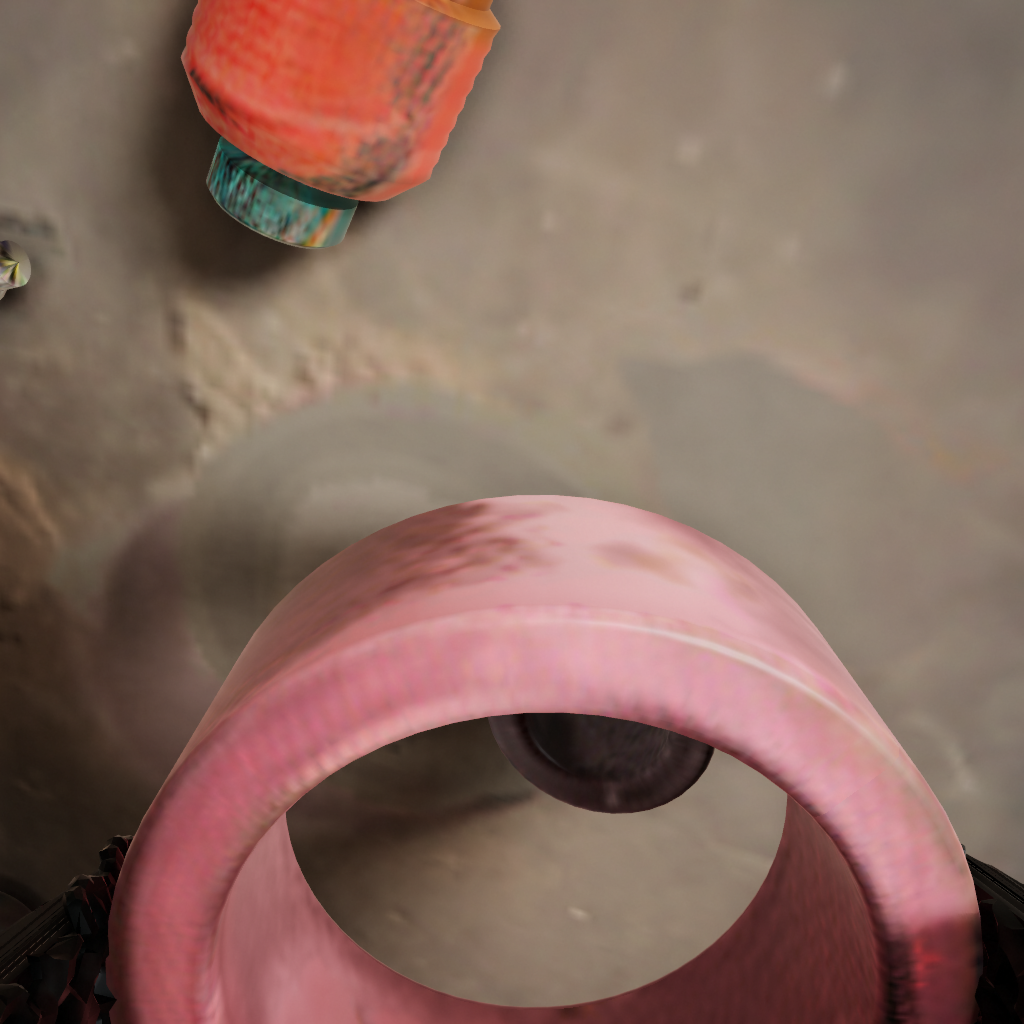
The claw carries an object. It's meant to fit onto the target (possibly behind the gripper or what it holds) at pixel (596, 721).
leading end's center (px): [535, 803]
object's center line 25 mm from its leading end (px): [542, 979]
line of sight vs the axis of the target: 37°
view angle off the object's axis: 34°
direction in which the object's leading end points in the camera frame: [0.00, -0.30, 0.95]
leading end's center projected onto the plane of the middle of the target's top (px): [562, 733]
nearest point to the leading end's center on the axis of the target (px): [572, 790]
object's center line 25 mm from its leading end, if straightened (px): [461, 995]
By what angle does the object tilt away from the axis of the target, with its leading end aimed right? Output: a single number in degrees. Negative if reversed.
-14
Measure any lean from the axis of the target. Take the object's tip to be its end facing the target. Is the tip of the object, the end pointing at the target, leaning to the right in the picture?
No
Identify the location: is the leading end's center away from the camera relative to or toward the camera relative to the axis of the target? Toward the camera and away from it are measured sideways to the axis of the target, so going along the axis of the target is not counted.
away
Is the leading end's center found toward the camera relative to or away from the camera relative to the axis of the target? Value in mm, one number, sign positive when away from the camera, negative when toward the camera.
3.5
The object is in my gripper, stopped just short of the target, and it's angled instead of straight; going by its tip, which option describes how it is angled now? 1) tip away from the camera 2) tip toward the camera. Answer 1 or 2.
1
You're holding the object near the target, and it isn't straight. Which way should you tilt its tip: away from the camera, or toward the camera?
toward
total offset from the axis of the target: 4.8 mm
